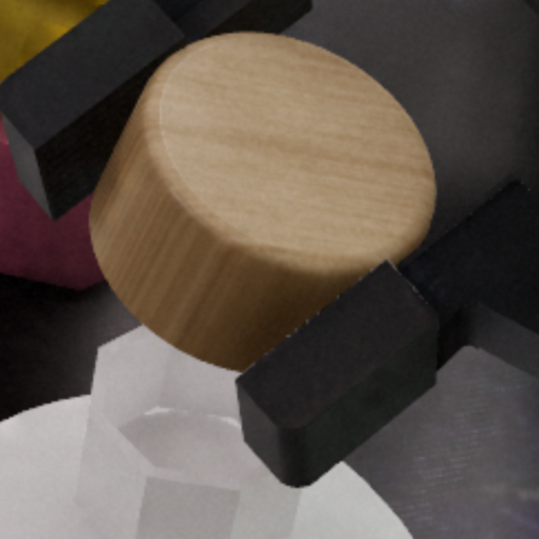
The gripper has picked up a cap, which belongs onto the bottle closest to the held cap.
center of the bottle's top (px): (203, 398)
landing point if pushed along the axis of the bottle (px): (205, 397)

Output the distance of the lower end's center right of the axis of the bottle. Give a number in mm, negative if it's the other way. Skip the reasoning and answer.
0.1

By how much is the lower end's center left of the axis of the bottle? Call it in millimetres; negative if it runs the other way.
-0.1
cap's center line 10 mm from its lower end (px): (269, 189)

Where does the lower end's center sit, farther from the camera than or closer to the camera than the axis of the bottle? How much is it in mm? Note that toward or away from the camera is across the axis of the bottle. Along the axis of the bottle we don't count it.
0.2 mm farther

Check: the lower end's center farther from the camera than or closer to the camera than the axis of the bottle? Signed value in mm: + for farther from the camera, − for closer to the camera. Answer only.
0.2
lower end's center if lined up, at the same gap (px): (233, 254)
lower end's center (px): (234, 253)

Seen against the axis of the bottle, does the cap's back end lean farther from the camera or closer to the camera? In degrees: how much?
2° closer

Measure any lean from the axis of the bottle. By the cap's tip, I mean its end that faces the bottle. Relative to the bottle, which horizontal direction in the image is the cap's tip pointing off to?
Left

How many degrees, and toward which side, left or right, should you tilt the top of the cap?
12 degrees, left
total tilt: 12°
